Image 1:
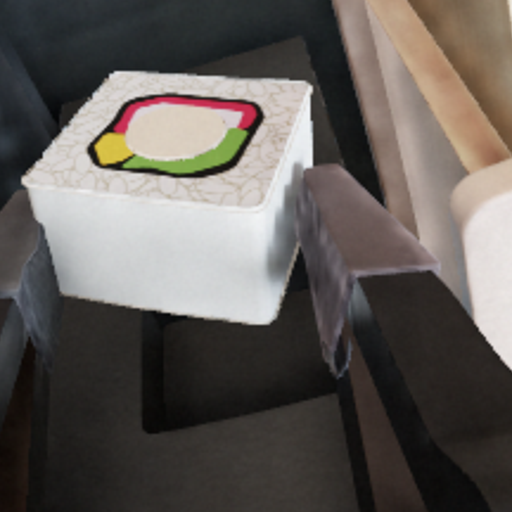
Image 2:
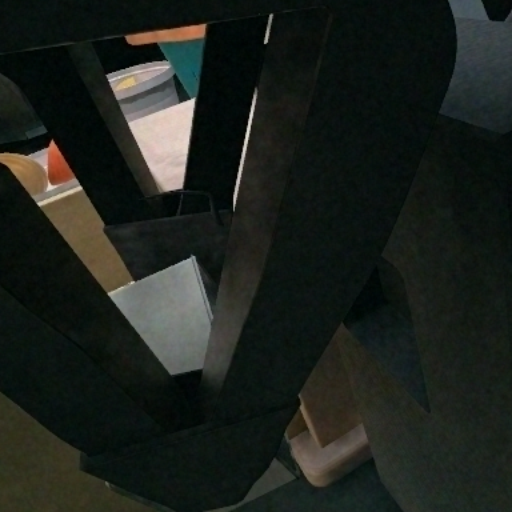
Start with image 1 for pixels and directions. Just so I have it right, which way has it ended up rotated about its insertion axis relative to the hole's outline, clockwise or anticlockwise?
Clockwise
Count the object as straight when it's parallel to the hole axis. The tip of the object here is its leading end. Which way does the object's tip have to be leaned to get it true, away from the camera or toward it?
Away
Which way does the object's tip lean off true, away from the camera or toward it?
Toward
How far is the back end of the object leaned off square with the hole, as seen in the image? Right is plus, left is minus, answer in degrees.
13°
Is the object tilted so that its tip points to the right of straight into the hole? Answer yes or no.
no
